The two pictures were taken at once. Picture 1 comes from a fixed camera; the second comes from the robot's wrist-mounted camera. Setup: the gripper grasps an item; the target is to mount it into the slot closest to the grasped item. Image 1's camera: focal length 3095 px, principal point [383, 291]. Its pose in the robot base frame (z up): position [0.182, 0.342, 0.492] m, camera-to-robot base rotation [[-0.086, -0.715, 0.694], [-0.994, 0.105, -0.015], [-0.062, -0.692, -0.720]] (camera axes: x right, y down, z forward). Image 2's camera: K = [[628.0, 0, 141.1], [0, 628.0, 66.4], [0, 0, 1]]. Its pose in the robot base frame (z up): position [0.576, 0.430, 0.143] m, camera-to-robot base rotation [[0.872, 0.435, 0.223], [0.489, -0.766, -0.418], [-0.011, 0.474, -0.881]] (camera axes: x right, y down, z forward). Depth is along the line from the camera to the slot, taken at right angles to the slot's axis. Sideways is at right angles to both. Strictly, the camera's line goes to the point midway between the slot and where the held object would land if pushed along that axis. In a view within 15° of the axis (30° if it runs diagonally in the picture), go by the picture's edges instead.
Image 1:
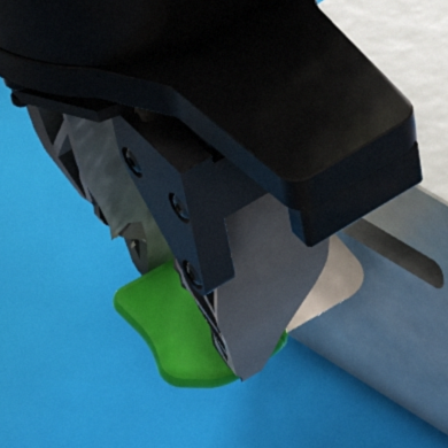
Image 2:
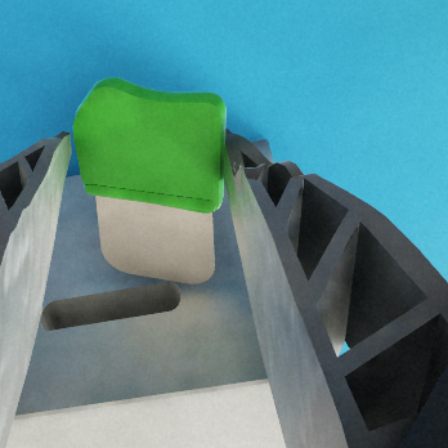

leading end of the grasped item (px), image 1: [338, 238]
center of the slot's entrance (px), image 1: [386, 245]
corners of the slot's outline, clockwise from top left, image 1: [328, 197], [442, 265], [444, 293], [331, 225]
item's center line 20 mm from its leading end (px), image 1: [260, 285]
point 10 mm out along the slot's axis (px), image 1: [352, 272]
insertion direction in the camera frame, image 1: [0.67, -0.56, 0.48]
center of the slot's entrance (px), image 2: [109, 305]
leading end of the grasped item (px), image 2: [158, 278]
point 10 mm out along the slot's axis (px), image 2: [97, 272]
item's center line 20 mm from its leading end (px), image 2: [152, 206]
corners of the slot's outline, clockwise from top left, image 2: [43, 302], [179, 279], [181, 309], [38, 332]
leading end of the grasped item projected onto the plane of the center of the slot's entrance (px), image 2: [160, 285]
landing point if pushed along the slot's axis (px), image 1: [346, 231]
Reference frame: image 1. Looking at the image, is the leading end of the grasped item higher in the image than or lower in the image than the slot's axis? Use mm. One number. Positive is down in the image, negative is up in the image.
-7
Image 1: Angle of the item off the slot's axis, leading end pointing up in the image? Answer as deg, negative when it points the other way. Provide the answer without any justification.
-8
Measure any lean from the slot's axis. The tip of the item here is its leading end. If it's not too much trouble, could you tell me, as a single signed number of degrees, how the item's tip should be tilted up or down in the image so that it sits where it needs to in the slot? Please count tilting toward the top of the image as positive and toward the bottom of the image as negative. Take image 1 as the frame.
+8°
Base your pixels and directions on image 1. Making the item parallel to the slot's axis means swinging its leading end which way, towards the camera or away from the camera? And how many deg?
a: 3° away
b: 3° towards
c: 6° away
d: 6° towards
c
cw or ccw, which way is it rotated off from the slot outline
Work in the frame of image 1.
cw
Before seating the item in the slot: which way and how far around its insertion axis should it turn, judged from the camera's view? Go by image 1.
counterclockwise 16°
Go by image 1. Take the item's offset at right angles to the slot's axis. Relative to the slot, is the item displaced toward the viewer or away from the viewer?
Away from the viewer
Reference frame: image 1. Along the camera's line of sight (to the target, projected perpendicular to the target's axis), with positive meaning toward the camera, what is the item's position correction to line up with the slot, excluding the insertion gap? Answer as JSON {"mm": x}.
{"mm": 9}
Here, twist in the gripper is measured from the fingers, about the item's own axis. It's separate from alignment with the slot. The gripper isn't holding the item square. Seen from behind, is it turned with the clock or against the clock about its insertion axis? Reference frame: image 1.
It's turned with the clock.
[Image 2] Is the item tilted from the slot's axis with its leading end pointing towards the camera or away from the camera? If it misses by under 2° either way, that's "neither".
away
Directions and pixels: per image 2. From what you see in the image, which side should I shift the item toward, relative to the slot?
The left
